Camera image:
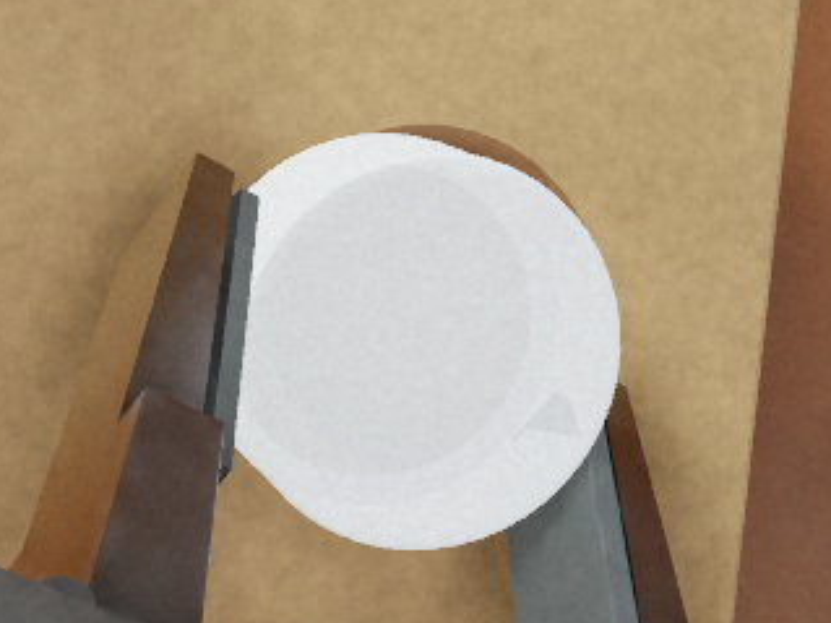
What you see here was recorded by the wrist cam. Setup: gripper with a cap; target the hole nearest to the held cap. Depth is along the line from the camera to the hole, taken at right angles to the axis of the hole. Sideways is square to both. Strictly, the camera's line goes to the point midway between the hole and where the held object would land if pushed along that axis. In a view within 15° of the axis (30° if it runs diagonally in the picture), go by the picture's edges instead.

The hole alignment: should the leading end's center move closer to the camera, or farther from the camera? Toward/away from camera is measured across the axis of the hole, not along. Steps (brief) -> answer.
Leading end at (382, 322), hole at (439, 299)
Gap along the axis ≈ 10.4 mm
Pushed straight in, it lands at (358, 331)
Its miss has a component of 86.5 px closer to the camera
Scale that way ≈ 8.45 px/mm
Offset = 86.5 / 8.45 = 10.2 mm
Answer: farther
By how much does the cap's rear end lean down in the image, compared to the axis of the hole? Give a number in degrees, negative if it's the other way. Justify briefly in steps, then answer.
Leading end at (382, 322)
20 mm back along its center line: (439, 357)
If it were straight, that would be at (435, 302)
The difference has a component of 53.3 px down in the image
At about 10.41 px/mm, that's 53.3 / 10.41 = 5.1 mm
Its rear end leans asin(5.1 / 20) = 15° that way, so its leading end points up in the image
Answer: 15
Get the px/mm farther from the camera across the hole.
8.3
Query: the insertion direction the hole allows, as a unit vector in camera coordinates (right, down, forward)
[-0.38, 0.09, 0.92]
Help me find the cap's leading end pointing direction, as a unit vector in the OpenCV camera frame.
[-0.40, -0.18, 0.90]
